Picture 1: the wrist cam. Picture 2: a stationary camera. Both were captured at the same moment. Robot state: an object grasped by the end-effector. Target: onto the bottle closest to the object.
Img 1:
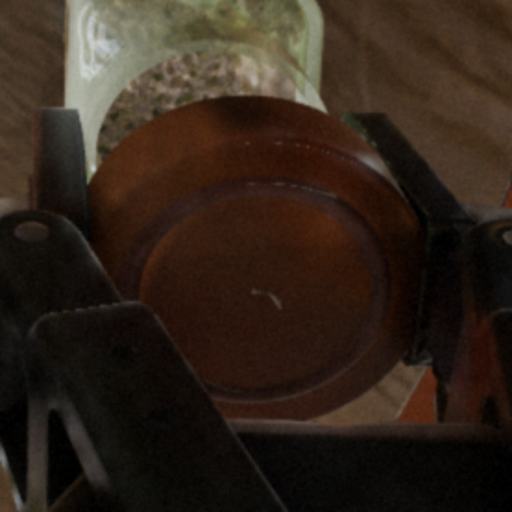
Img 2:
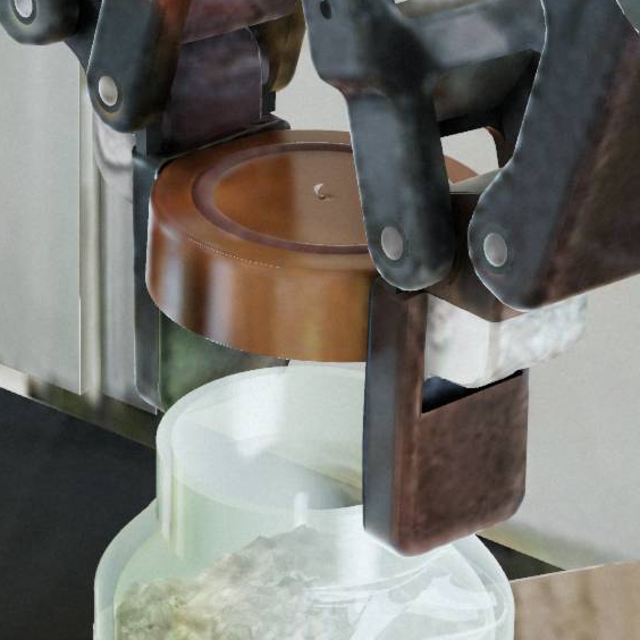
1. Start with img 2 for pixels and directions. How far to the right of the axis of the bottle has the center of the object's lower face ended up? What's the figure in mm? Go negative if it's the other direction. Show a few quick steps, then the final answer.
Leading end at (322, 285), bottle at (306, 439)
Gap along the axis ≈ 20.6 mm
Pushed straight on, it lands at (319, 426)
Its miss has a component of 12.2 px right
Scale that way ≈ 7.82 px/mm
Offset = 12.2 / 7.82 = 1.6 mm
Answer: +1.6
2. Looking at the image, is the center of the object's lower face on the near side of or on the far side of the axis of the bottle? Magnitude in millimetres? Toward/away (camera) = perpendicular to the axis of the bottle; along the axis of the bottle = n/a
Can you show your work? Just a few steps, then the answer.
Img 2: leading end at (322, 285), bottle at (306, 439)
Img 1: leading end at (237, 242), bottle at (207, 157)
Let g be the gap along the axis, d the offset away from img 2's camera, and s the offset to the right in img 2
s ≈ 1.6 mm
In img 2 it looks 19.5 mm out along the axis: 0.86 g + 0.5 d = 19.5
In img 1 it looks 0.4 mm across the axis (right is positive): 0.52 d - 0.85 s = 0.4
Solving: g = 20.7 mm, d = 3.4 mm
Answer: 3.4 mm to the far side
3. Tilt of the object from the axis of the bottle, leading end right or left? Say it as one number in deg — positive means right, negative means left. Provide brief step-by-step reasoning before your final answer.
Leading end at (322, 285)
10 mm back along its center line: (326, 212)
If it were straight, that would be at (323, 214)
The difference has a component of 2.6 px right
At about 8.0 px/mm, that's 2.6 / 8.0 = 0.3 mm
Its back end leans asin(0.3 / 10) = 2° that way, so its leading end points left
Answer: -2
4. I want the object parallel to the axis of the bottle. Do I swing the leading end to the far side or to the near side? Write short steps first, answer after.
If it were straight, the object would be seen about 62° from end-on
It's seen about 65° from end-on
Its back end leans 65 - 62 = 3° to the far side, so its leading end points to the near side
Answer: Far side
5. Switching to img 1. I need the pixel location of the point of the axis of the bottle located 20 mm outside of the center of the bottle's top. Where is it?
(226, 218)
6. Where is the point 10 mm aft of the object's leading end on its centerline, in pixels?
(250, 285)
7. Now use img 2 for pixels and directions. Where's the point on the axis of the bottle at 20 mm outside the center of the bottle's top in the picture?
(309, 302)
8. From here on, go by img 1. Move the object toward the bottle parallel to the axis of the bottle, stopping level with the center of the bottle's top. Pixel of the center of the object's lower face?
(216, 177)
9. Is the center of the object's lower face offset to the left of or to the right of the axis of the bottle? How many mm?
0.4 mm right
